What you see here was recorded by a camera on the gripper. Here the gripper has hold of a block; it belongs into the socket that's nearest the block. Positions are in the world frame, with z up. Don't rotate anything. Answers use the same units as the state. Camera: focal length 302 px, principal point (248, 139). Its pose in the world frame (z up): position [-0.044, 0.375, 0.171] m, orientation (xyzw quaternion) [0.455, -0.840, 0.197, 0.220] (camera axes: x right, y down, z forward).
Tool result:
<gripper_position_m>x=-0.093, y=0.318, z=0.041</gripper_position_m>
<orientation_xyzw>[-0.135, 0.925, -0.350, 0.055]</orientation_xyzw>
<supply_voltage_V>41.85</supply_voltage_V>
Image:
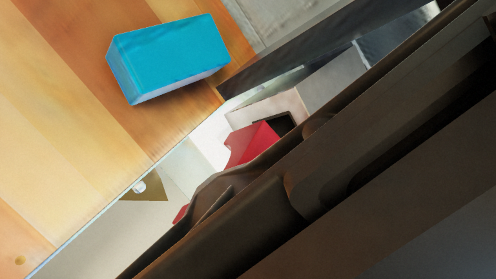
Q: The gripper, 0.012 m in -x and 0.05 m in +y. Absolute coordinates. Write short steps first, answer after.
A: Now at x=-0.093, y=0.318, z=0.041
Move by x=-0.012, y=0.050, z=0.000
x: -0.093 - 0.012 = -0.105
y: 0.318 + 0.050 = 0.368
z: 0.041 + 0.000 = 0.041
Final answer: x=-0.105, y=0.368, z=0.041
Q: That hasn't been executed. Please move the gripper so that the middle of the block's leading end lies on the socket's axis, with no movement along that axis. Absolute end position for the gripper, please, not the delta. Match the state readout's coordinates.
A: x=-0.099, y=0.318, z=0.044
